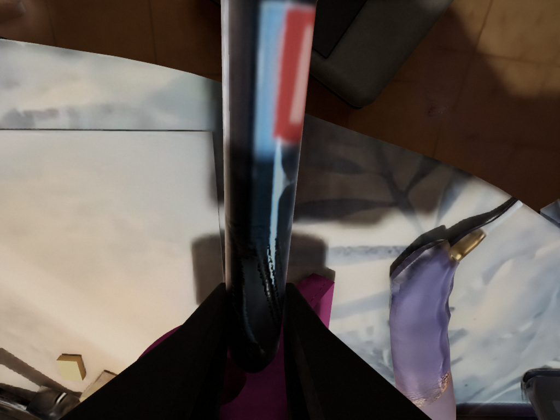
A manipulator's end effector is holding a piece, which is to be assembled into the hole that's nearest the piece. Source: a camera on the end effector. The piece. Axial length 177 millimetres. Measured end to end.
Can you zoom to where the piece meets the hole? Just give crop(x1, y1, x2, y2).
crop(80, 110, 390, 420)
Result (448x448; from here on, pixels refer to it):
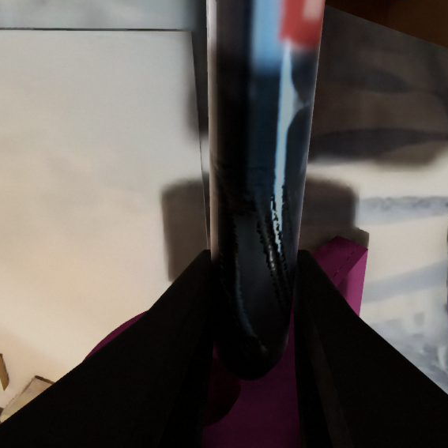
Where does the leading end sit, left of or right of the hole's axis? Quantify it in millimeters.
11.8 mm right
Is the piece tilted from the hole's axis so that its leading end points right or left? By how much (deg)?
0.6° left
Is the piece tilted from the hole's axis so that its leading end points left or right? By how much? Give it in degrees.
0.6° left
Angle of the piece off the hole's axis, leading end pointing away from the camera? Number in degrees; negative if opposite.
2.0
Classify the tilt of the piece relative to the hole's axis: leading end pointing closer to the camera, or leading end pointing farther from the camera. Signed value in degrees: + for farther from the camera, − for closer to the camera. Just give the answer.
2.0
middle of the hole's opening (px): [201, 389]
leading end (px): [249, 354]
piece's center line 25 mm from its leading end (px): [250, 276]
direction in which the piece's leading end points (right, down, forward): [-0.05, 0.89, 0.46]
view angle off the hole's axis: 38.3°
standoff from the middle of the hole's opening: 12.0 mm
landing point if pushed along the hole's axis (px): [248, 388]
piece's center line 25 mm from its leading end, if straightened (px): [249, 273]
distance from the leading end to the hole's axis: 11.9 mm
